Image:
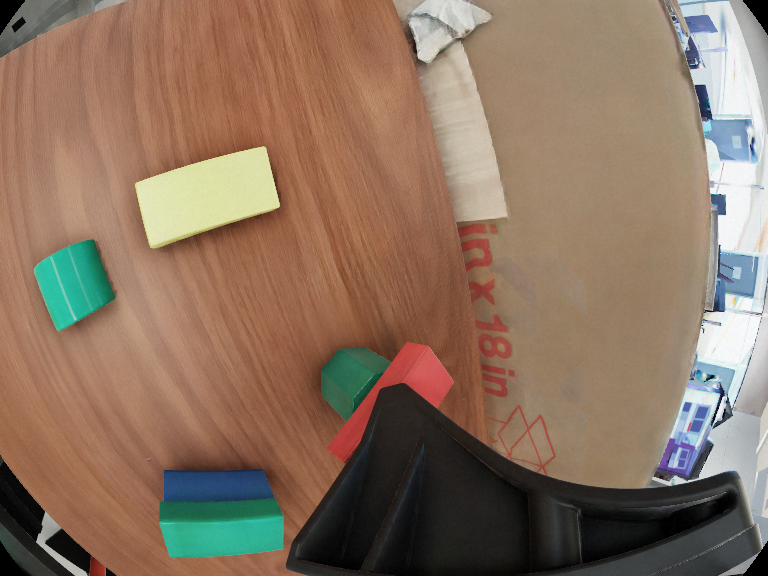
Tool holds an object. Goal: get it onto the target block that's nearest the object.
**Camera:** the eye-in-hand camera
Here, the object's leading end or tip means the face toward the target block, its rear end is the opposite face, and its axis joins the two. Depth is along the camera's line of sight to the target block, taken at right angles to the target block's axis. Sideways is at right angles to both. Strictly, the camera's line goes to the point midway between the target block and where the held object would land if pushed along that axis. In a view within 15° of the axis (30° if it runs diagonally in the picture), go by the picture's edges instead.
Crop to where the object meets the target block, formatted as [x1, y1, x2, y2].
[290, 300, 490, 500]
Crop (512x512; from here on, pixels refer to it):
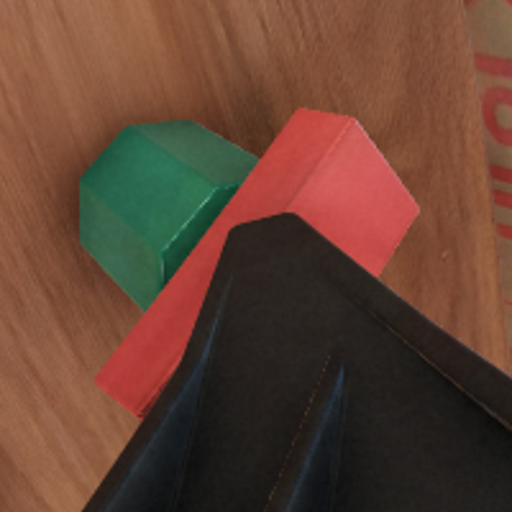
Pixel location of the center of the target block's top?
x=248, y=272
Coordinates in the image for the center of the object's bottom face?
x=243, y=281
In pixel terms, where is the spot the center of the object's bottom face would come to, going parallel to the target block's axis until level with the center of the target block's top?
x=223, y=265
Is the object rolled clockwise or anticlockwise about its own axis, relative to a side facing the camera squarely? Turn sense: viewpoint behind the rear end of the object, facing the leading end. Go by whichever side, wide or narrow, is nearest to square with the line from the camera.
Clockwise
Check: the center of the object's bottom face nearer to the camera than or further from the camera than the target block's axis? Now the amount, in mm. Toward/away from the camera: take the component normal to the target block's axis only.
Nearer, 6 mm
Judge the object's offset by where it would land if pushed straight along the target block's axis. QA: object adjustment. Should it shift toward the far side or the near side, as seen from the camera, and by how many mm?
Far side, 6 mm
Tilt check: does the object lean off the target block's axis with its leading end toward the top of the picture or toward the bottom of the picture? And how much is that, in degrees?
Down, 9°
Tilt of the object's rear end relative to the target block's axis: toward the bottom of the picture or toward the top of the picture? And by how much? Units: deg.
Up, 9°
